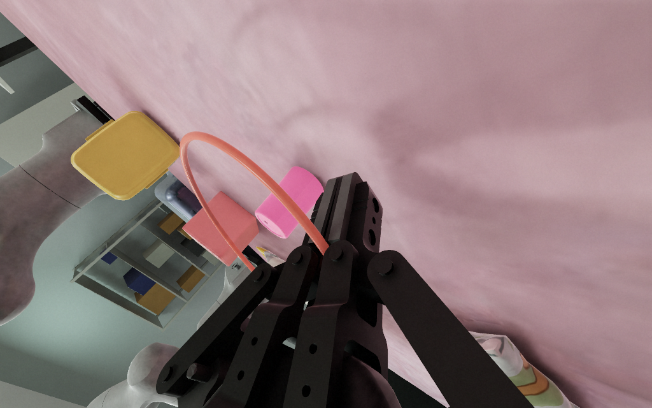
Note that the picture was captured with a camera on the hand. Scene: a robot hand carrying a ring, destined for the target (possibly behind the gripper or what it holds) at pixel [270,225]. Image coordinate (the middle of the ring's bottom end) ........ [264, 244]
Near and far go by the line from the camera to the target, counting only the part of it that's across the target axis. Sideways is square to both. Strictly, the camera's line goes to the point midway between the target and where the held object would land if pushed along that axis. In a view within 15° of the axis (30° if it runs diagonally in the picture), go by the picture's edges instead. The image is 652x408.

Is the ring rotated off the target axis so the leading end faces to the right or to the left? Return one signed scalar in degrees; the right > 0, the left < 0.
9.9

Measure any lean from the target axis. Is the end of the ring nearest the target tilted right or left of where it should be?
right

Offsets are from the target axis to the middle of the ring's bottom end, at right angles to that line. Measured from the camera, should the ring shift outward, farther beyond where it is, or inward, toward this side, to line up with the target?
Outward

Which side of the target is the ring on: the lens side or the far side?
the lens side

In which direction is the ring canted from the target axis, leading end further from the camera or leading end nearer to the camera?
further

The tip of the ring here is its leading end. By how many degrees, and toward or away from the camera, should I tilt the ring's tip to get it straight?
5.4 degrees, toward the camera.
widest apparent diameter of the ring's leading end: 262 px
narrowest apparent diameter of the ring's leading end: 75 px
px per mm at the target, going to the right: 1.5
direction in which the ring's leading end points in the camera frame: [0.65, -0.57, 0.50]
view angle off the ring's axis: 75.2°
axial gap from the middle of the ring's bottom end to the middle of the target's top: 1.44 cm
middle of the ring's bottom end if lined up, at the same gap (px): [255, 242]
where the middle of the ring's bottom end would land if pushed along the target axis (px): [279, 226]
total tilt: 11.3°
